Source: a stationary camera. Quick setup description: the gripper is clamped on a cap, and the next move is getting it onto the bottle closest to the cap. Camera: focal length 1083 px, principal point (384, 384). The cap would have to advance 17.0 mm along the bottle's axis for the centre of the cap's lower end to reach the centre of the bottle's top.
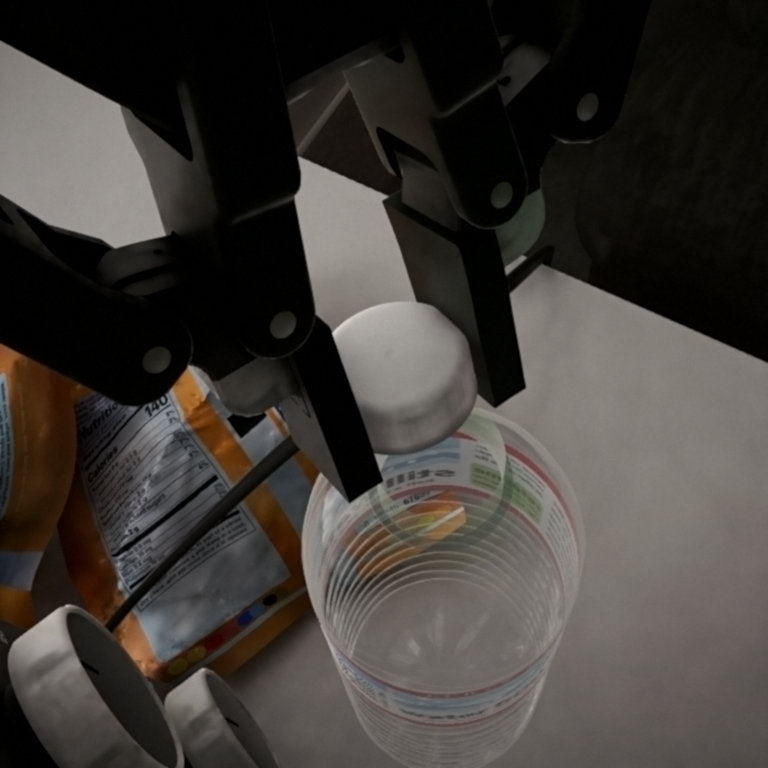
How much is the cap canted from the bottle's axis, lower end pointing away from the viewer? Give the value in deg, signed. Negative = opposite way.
-13.4
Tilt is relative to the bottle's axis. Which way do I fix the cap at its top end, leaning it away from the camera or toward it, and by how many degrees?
Toward the camera, 13.4°
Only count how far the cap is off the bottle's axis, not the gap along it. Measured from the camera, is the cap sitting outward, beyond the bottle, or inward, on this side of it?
Outward
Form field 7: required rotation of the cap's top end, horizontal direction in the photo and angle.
Right, 6.7°
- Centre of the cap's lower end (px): (402, 394)
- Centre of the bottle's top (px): (440, 478)
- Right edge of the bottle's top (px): (514, 473)
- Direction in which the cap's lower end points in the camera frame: [0.19, 0.64, 0.74]
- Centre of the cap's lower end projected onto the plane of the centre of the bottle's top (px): (406, 434)
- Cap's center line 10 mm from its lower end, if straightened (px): (399, 368)
